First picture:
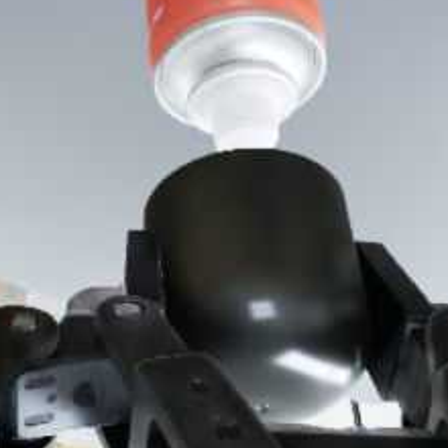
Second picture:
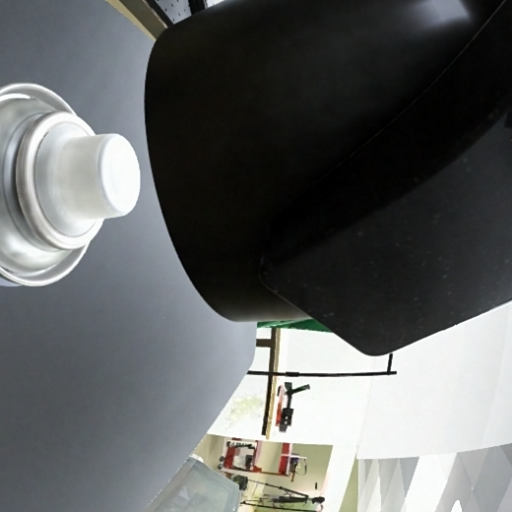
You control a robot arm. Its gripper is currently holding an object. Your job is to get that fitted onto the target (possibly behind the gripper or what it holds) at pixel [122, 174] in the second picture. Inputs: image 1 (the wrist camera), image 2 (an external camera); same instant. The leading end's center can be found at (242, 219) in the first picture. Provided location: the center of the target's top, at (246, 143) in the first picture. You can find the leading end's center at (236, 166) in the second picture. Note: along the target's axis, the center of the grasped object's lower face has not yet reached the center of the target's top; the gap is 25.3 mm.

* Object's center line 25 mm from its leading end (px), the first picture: (250, 298)
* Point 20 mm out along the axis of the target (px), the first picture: (254, 205)
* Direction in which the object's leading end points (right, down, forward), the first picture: [0.03, -0.79, 0.61]
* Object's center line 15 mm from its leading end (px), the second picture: (318, 145)
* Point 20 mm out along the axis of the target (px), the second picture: (214, 164)
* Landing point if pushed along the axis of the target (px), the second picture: (111, 179)
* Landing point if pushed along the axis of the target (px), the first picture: (233, 139)
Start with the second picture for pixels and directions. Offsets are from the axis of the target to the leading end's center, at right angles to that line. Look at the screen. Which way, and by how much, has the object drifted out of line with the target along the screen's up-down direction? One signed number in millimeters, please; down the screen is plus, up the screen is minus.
+0.8 mm
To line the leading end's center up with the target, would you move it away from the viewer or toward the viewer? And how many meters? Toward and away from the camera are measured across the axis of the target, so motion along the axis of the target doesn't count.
0.0047 m away
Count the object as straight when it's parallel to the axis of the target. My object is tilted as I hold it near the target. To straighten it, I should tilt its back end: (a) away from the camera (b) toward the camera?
a
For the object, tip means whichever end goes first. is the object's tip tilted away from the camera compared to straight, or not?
yes
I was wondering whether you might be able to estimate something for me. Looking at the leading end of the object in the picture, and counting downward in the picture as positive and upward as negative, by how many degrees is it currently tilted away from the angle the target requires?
+7°
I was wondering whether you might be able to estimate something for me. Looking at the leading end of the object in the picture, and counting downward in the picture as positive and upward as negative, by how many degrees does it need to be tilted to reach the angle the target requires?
-7°
